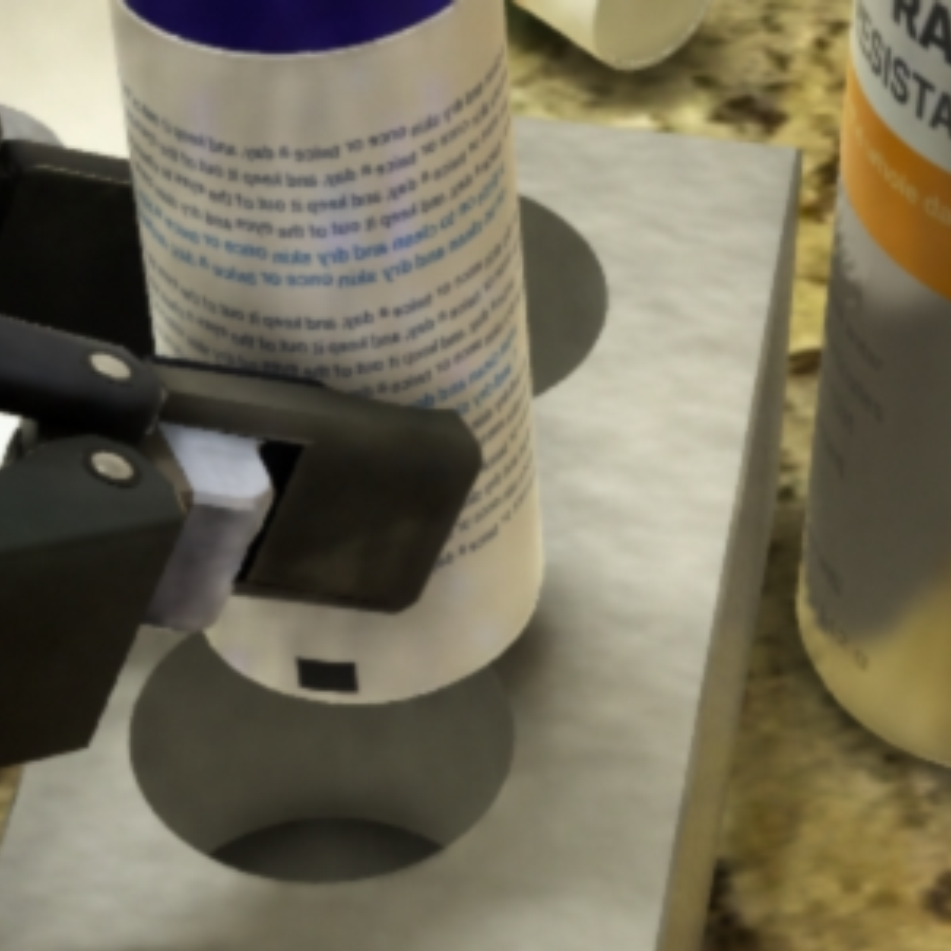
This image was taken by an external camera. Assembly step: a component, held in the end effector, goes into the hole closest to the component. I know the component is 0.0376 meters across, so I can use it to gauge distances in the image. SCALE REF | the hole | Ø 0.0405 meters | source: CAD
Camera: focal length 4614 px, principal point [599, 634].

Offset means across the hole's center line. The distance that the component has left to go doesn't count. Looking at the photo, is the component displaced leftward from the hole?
No
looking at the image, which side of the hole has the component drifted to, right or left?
right
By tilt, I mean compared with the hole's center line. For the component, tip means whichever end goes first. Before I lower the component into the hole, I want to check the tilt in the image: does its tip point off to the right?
Yes
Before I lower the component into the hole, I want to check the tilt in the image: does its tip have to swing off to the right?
No
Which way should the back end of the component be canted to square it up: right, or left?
It should be canted right.
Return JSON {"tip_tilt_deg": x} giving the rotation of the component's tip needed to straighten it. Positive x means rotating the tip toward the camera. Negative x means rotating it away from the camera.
{"tip_tilt_deg": -5.7}
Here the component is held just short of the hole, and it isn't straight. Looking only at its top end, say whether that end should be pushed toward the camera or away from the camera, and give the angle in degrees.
Toward the camera, 5.7°
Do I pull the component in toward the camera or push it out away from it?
Pull it in toward the camera, 15 mm.
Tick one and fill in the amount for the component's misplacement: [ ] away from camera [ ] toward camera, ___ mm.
Away from camera, 15 mm
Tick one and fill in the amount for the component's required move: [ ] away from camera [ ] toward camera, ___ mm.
Toward camera, 15 mm
